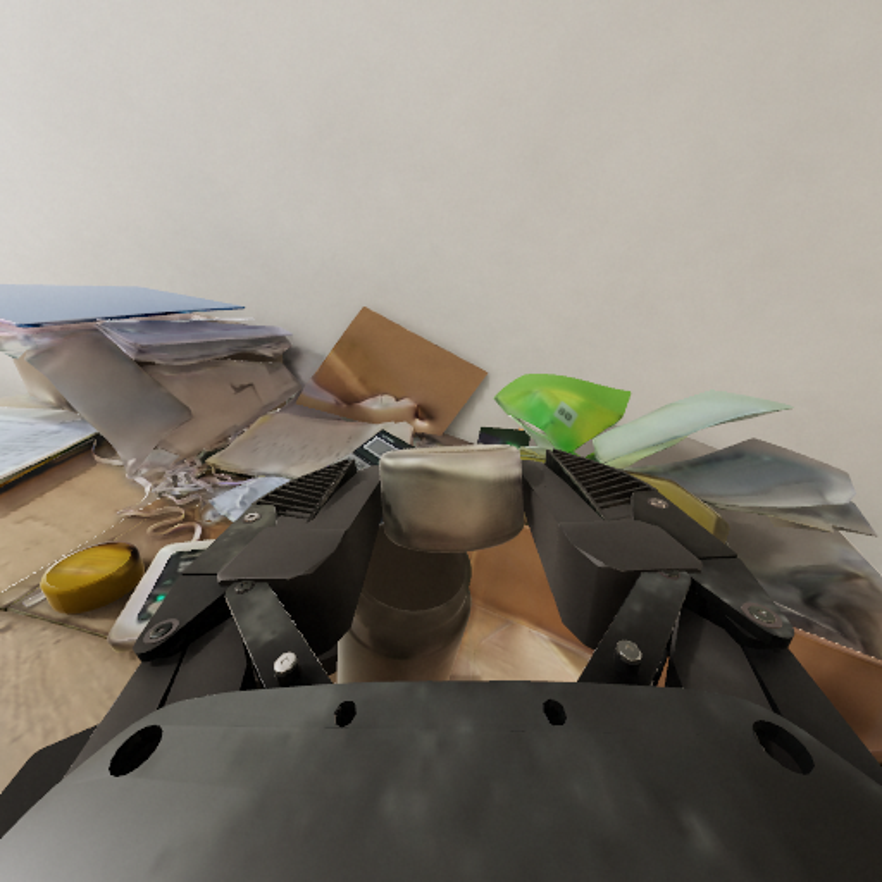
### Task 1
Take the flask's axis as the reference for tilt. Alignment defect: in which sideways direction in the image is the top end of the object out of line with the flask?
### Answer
Left
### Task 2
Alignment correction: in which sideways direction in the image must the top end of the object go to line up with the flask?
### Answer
Right
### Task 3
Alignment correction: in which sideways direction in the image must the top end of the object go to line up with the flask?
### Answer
Right
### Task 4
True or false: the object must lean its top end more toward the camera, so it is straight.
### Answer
True
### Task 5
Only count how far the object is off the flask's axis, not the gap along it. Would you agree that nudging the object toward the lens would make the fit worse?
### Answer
No
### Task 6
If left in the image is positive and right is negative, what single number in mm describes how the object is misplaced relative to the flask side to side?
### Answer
-15.5 mm
